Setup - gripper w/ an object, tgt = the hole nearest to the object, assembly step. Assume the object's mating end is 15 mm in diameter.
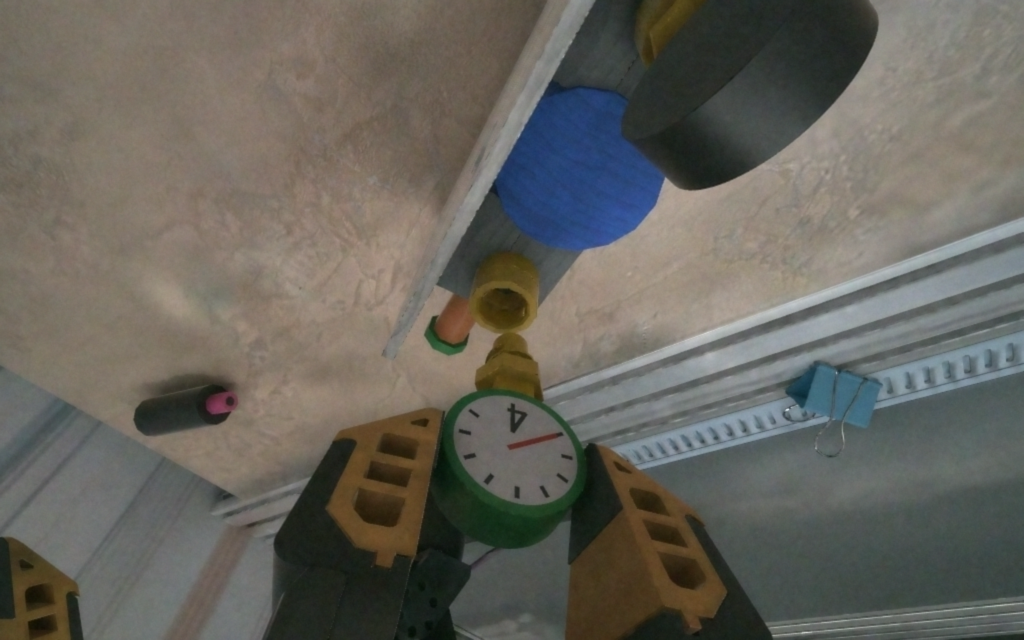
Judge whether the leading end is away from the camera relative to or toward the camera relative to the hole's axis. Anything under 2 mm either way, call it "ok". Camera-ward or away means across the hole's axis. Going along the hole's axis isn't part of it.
Away

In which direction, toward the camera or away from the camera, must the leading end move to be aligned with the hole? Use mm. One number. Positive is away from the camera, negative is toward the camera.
-10.2

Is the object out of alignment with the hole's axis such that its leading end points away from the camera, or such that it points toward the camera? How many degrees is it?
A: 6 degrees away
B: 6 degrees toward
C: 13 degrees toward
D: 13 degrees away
A

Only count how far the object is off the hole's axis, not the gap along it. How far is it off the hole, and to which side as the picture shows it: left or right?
5.3 mm to the right

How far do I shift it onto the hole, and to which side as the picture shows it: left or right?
5.3 mm to the left
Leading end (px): (510, 344)
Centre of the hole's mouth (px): (502, 309)
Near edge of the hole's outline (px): (505, 288)
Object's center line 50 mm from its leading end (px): (508, 436)
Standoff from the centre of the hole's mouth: 10.2 mm
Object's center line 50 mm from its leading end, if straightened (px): (497, 444)
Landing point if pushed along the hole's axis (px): (512, 328)
